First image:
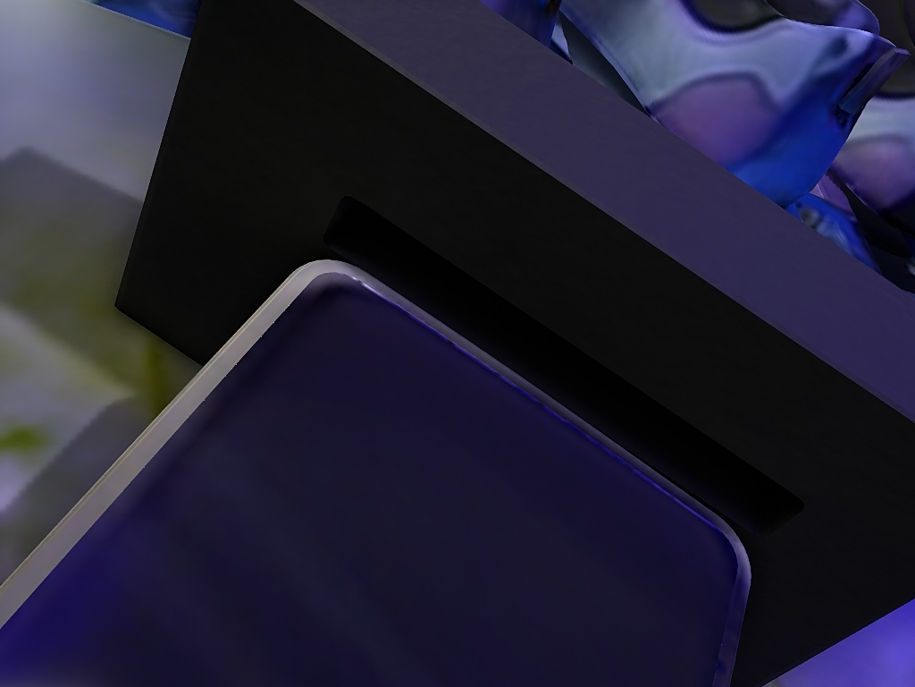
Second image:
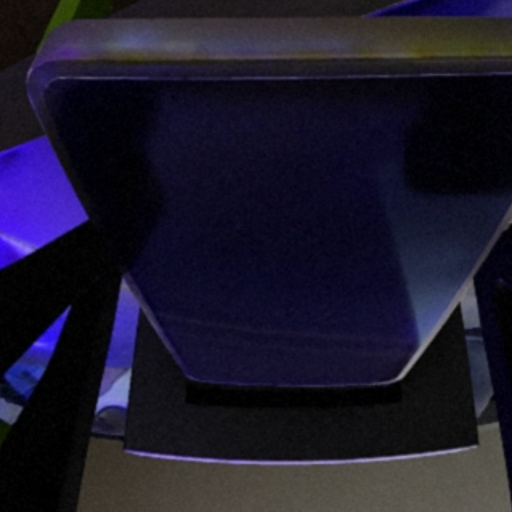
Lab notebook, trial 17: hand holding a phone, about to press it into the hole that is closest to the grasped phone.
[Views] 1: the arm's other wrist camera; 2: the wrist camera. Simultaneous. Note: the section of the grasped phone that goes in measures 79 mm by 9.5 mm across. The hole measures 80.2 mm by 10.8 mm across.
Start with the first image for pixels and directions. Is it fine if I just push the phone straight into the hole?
Not yet. Swing the phone's rear end 3° toward the viewer, pivoting on its leading end. Shift the phone 1.5 mm to the right and 7.2 mm toward the viewer. Then push it straight in.
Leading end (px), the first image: [531, 406]
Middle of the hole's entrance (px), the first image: [559, 370]
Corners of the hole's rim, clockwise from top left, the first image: [345, 190], [810, 505], [762, 540], [320, 241]
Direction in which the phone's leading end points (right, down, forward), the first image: [0.38, -0.60, 0.71]
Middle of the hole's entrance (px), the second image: [293, 394]
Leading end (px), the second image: [294, 375]
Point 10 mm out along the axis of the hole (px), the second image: [294, 389]
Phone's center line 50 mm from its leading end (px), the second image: [296, 334]
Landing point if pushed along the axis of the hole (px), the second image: [294, 375]
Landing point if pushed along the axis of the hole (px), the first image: [534, 399]
